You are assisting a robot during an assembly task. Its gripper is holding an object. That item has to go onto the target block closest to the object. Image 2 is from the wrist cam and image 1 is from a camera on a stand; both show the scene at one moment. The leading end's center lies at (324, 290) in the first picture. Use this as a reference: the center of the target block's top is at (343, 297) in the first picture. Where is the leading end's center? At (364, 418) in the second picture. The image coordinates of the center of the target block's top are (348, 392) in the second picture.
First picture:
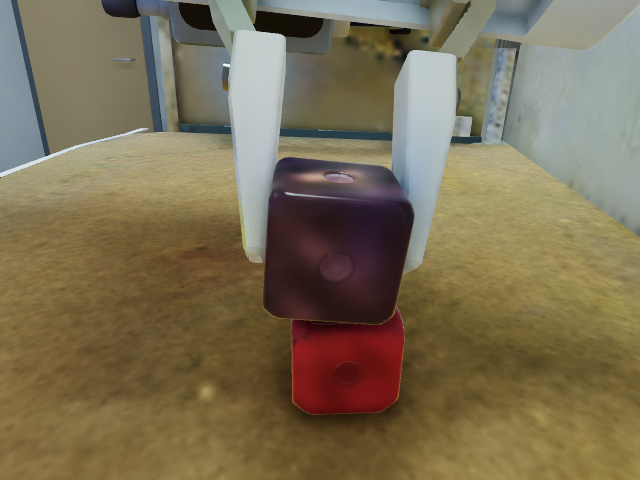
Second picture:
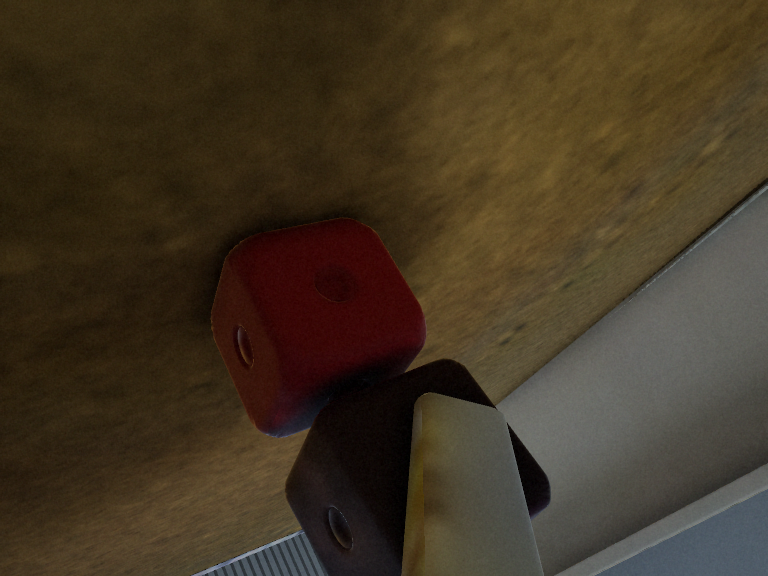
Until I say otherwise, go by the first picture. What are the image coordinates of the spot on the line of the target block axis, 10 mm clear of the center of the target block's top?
(345, 268)
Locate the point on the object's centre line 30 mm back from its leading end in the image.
(337, 196)
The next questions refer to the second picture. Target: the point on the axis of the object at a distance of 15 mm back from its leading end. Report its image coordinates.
(403, 478)
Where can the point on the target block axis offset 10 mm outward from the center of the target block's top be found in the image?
(370, 434)
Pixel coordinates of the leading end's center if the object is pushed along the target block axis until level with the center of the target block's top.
(355, 400)
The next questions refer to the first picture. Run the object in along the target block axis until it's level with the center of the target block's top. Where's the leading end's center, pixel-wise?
(324, 303)
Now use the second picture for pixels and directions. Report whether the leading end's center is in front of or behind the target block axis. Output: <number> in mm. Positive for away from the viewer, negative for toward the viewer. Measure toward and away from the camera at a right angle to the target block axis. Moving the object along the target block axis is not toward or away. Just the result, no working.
7.5
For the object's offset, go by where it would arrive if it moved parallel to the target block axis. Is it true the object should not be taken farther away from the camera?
Yes
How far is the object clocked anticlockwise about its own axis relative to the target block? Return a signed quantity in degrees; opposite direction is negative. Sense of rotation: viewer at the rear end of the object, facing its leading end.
-1
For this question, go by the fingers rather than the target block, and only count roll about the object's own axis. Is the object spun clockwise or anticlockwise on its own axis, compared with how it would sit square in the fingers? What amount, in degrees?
anticlockwise, 1°
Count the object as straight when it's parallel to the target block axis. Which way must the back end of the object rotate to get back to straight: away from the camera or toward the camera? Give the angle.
Away from the camera, 3°
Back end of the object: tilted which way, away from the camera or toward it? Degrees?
Toward the camera, 3°
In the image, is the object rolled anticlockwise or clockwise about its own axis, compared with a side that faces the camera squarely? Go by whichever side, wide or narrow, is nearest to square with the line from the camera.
clockwise
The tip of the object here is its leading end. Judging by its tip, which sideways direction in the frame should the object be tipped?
Right
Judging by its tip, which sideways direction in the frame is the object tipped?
Left
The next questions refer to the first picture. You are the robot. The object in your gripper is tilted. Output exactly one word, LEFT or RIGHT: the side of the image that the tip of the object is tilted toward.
LEFT
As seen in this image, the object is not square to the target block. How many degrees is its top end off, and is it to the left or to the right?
5 degrees, to the right
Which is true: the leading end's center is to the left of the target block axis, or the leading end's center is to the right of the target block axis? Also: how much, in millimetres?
left, 5.9 mm
